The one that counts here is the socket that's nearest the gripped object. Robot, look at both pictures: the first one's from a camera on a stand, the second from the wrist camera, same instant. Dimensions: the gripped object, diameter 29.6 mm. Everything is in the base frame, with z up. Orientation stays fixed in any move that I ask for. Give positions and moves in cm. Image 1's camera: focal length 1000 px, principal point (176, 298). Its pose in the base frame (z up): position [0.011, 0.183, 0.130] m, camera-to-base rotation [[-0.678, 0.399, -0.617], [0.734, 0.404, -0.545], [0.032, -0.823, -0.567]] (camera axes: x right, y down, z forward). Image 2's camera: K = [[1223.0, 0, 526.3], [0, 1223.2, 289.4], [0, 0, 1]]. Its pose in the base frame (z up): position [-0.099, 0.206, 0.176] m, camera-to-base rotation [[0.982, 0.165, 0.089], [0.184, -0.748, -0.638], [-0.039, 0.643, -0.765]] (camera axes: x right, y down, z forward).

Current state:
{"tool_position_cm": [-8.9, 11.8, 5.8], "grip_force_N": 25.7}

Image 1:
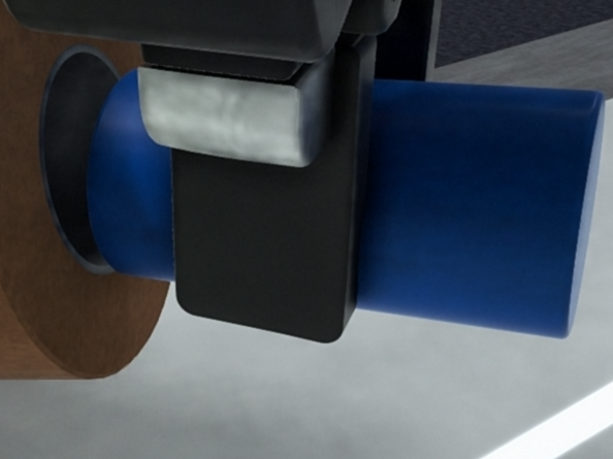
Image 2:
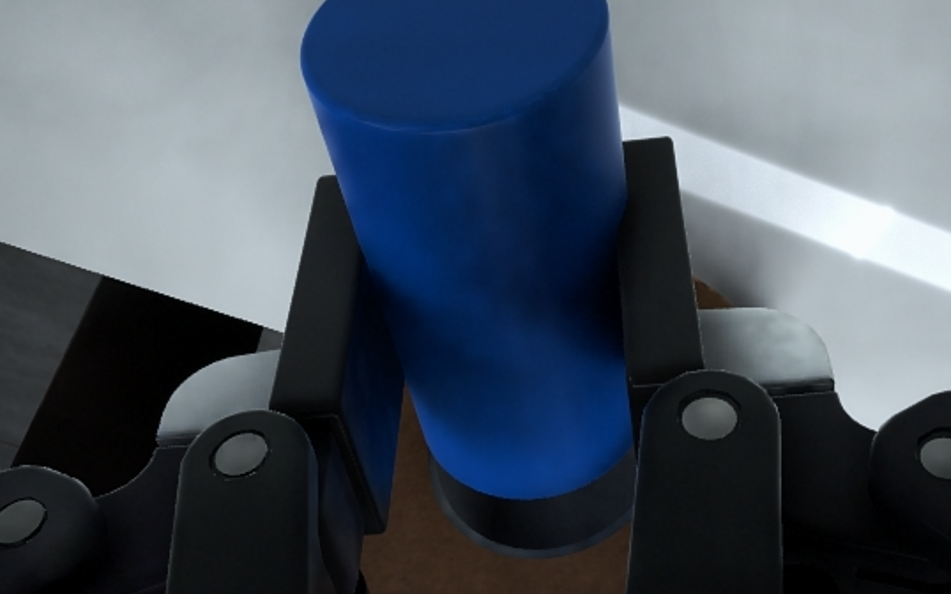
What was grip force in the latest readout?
25.7 N
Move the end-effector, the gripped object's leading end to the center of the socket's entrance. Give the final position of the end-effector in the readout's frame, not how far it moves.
[-8.6, 11.3, 5.9]
